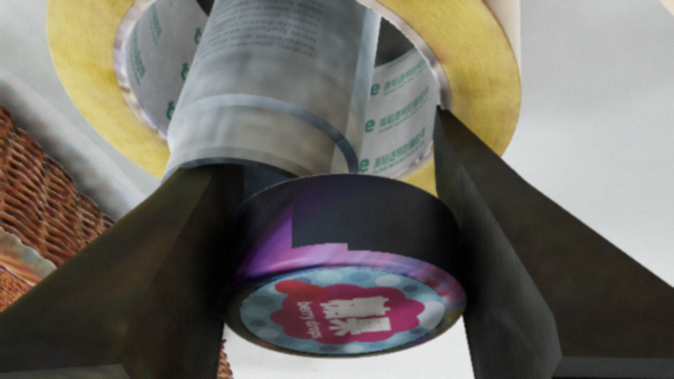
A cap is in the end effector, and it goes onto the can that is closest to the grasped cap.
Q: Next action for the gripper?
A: Swing the cap's rear end 8.8 degrees left and 3.1 degrees away from the camera, pivoting on its leading end. Shift the cap 20.3 mm left and 3.5 mm away from the camera. Then push it straight on.
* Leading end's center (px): (340, 241)
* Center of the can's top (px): (250, 212)
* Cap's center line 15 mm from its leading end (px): (342, 306)
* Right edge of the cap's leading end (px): (452, 248)
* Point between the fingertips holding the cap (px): (337, 120)
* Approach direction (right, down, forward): [0.14, -0.83, 0.54]
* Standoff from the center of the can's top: 4.6 mm
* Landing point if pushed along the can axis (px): (343, 222)
